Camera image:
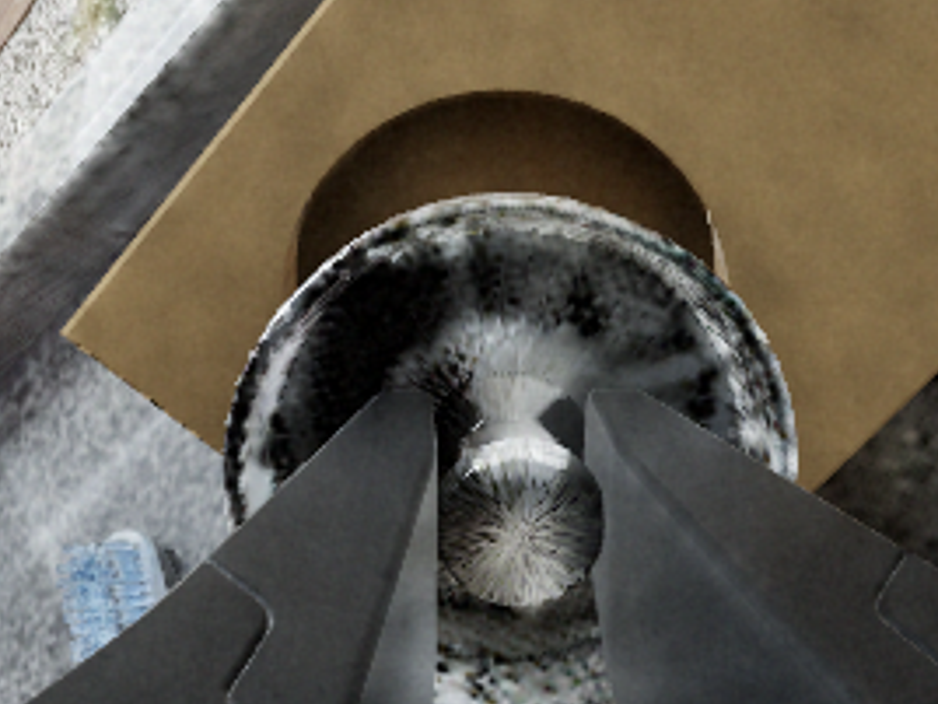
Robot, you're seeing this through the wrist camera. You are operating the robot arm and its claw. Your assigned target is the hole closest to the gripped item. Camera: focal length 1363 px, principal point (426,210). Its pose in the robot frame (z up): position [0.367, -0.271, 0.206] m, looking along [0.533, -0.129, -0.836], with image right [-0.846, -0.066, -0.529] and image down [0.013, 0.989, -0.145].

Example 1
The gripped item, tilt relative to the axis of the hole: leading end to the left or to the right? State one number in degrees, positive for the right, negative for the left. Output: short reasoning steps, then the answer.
Leading end at (503,437)
10 mm back along its center line: (513,492)
If it were straight, that would be at (502,495)
The difference has a component of 11.1 px to the right
At about 13.18 px/mm, that's 11.1 / 13.18 = 0.8 mm
Its tail end leans asin(0.8 / 10) = 5° that way, so its leading end points to the left
Final answer: -5
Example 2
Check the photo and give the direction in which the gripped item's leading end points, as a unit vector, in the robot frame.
[0.53, -0.37, -0.76]
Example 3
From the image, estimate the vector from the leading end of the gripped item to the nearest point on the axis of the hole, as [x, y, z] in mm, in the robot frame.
[0.2, -0.1, 0.2]
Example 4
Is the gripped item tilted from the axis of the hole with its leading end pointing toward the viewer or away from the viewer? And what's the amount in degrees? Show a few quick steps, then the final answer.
If it were straight, the gripped item would be seen about 26° from end-on
It's seen about 24° from end-on
Its tail end leans 26 - 24 = 2° toward the viewer, so its leading end points away from the viewer
Final answer: 2° away
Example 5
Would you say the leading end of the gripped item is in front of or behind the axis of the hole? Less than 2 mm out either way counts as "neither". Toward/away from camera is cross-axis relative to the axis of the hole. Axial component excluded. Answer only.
neither
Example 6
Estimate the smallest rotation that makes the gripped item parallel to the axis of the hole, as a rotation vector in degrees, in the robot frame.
[-1, 4, -3]
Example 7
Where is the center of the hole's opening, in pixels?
(502,310)
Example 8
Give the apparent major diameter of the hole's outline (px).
448
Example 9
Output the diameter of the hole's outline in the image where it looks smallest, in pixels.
419
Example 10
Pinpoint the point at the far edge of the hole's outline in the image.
(498,511)
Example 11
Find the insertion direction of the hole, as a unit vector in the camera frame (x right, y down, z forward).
[0.06, -0.28, 0.96]
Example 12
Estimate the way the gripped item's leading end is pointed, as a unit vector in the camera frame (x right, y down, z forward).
[-0.02, -0.25, 0.97]
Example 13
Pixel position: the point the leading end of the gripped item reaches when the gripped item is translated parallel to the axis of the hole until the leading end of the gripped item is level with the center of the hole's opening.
(505,311)
